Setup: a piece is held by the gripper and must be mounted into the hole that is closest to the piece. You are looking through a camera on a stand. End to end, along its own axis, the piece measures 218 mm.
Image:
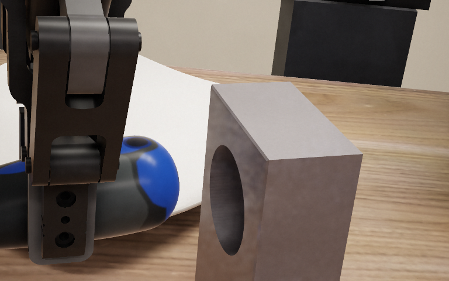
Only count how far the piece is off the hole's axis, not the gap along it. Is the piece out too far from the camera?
Yes
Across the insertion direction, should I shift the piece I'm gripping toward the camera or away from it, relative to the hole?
I should shift it toward the camera.
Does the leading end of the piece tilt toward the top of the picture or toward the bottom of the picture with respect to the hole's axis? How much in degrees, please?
Up, 6.2 degrees
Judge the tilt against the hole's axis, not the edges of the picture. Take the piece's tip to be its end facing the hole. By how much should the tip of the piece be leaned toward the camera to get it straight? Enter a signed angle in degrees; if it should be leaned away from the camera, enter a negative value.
-2.5°
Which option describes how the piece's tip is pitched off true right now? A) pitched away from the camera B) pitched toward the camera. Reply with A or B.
B
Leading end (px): (177, 175)
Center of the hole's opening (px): (225, 199)
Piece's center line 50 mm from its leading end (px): (45, 199)
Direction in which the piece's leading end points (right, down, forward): [0.95, -0.16, 0.26]
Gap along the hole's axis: 17 mm
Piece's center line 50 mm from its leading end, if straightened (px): (44, 184)
